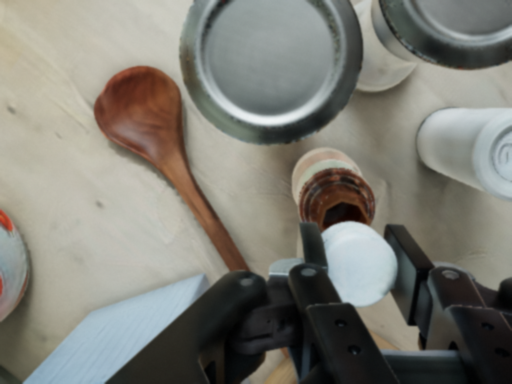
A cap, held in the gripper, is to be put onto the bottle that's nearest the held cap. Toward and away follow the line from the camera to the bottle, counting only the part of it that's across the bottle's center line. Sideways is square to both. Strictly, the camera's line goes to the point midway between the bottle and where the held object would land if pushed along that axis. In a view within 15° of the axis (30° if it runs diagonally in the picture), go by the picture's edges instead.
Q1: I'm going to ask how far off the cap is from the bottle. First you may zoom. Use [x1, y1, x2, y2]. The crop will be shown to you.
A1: [300, 190, 430, 320]
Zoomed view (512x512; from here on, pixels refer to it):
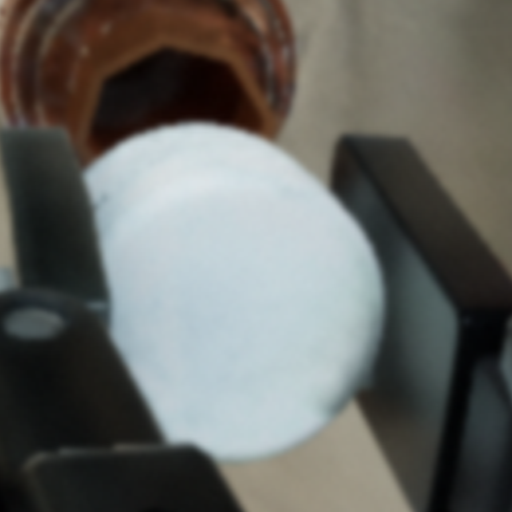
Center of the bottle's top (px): (174, 131)

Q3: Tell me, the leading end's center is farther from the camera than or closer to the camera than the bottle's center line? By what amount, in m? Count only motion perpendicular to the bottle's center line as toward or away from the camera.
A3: Farther, 0.0033 m
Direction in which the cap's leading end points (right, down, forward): [0.01, -0.12, 0.99]
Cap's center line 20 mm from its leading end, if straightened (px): (219, 339)
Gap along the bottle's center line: 0.0359 m
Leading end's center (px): (191, 265)
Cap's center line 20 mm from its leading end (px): (235, 326)
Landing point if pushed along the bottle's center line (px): (153, 167)

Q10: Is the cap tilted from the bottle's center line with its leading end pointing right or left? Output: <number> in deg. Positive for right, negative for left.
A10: -5

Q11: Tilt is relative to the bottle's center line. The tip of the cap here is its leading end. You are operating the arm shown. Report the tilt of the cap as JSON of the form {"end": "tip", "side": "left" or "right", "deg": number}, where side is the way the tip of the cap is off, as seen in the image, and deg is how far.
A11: {"end": "tip", "side": "left", "deg": 5}

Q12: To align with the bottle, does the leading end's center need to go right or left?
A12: Right
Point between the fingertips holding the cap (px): (190, 217)
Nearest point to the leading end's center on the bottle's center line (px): (216, 223)
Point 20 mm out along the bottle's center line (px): (195, 178)
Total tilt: 6°
